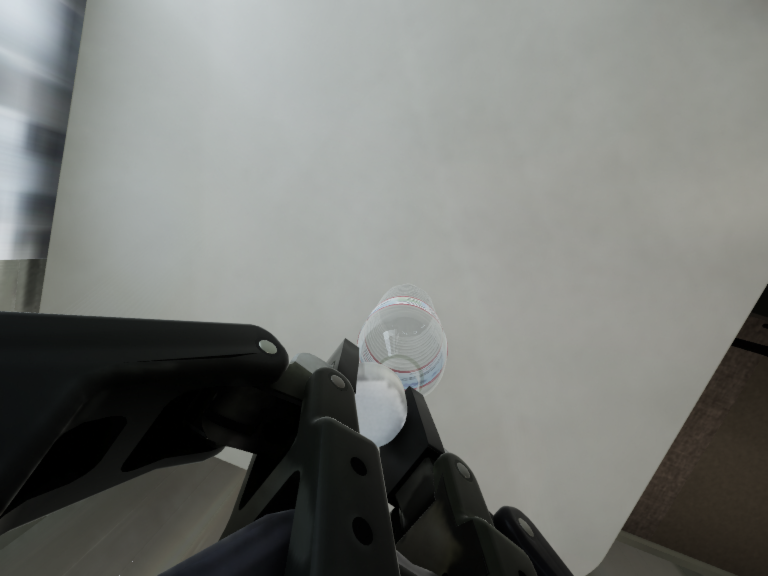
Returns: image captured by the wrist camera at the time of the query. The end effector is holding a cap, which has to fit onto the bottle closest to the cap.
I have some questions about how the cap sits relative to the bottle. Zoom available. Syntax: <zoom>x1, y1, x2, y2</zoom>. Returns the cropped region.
<zoom>320, 290, 500, 470</zoom>
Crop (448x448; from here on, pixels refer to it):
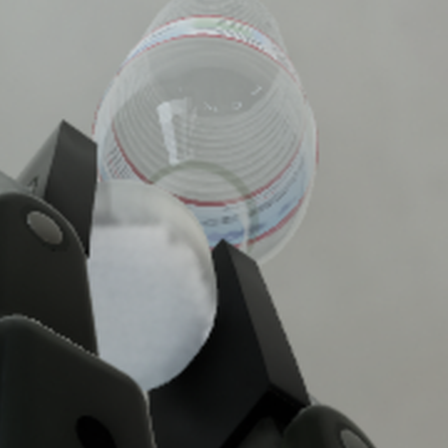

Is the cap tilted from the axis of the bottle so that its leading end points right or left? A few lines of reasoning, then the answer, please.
Leading end at [118, 267]
10 mm back along its center line: [118, 303]
If it were straight, that would be at [106, 303]
The difference has a component of 11.3 px right
At about 7.2 px/mm, that's 11.3 / 7.2 = 1.6 mm
Its back end leans asin(1.6 / 10) = 9° that way, so its leading end points left
So: Left

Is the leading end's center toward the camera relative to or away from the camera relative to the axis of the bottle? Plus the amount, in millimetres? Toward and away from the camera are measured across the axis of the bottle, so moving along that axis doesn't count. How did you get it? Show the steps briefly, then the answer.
Leading end at [118, 267], bottle at [192, 243]
Gap along the axis ≈ 37.1 mm
Pushed straight on, it lands at [146, 173]
Its miss has a component of 58.9 px toward the camera
Scale that way ≈ 4.62 px/mm
Offset = 58.9 / 4.62 = 12.7 mm
So: 12.7 mm toward
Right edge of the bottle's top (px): [246, 256]
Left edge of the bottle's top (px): [138, 231]
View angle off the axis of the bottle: 27°
